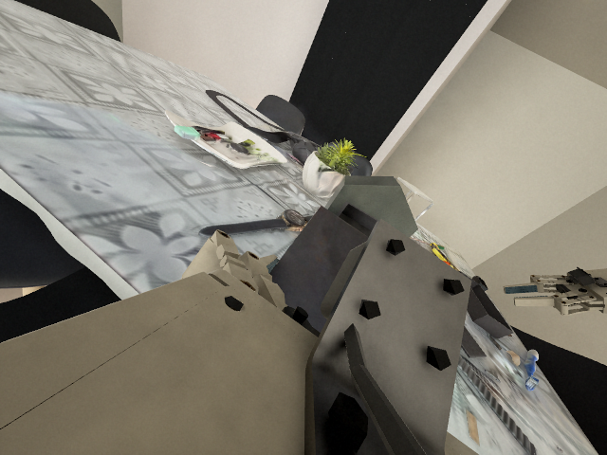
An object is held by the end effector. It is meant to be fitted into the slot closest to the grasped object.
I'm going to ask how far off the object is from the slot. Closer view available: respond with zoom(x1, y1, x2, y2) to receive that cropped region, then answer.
zoom(210, 100, 420, 310)
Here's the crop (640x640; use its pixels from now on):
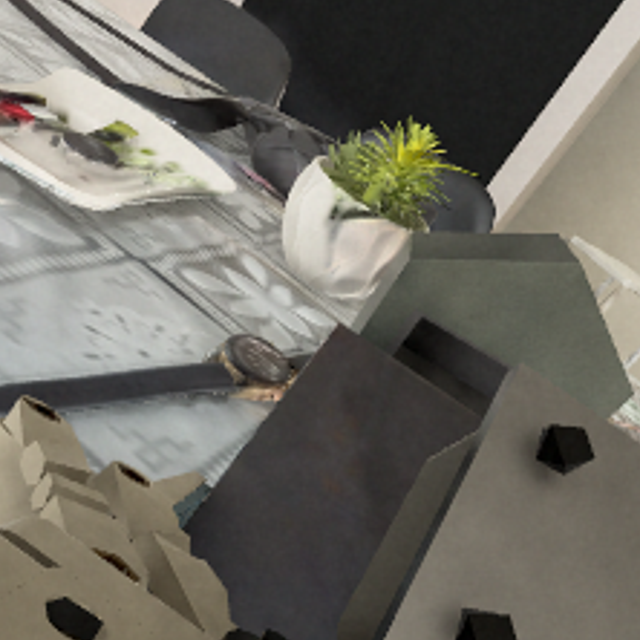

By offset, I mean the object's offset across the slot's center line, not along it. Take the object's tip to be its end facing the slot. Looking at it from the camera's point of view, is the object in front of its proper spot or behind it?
front

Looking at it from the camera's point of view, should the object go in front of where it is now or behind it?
behind

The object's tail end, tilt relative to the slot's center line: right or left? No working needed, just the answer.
Left

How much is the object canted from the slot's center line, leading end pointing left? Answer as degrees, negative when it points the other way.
-15

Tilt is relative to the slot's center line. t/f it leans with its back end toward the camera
false

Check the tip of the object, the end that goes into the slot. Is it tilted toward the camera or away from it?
Toward the camera

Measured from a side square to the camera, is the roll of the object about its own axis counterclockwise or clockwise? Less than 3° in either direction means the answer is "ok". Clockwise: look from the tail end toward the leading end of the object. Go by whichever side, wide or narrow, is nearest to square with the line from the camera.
Clockwise

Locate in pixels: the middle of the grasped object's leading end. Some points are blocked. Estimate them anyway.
(398, 389)

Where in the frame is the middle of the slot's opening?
(475, 384)

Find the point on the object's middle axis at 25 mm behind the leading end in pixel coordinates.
(377, 429)

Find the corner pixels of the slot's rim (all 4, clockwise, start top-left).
(421, 316), (568, 404), (524, 447), (385, 365)

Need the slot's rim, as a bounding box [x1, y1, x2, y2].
[385, 316, 568, 447]

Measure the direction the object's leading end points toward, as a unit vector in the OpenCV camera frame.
[0.44, -0.56, 0.70]

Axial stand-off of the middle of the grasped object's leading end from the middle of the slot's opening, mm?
27 mm

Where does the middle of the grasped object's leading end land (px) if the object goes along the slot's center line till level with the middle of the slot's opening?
(401, 357)
